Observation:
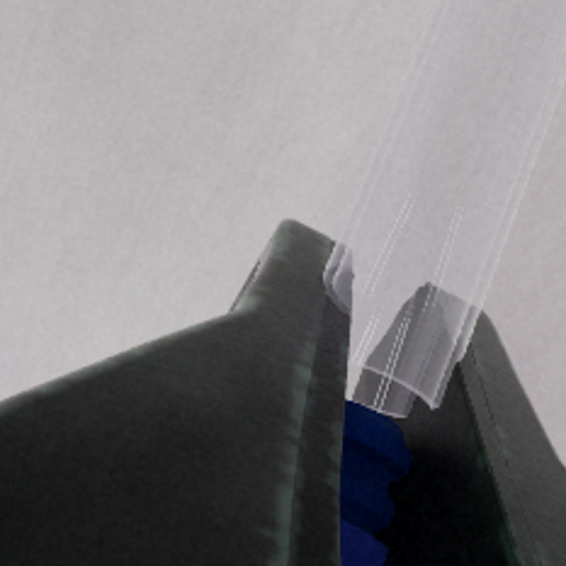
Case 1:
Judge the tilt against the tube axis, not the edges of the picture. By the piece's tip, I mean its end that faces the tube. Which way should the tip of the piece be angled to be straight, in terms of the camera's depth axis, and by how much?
Toward the camera, 6°

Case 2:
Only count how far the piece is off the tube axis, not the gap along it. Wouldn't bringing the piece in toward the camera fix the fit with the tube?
Yes

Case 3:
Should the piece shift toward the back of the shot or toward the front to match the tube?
Toward the front

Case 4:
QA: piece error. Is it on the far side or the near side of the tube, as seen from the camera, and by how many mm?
Far side, 1.7 mm
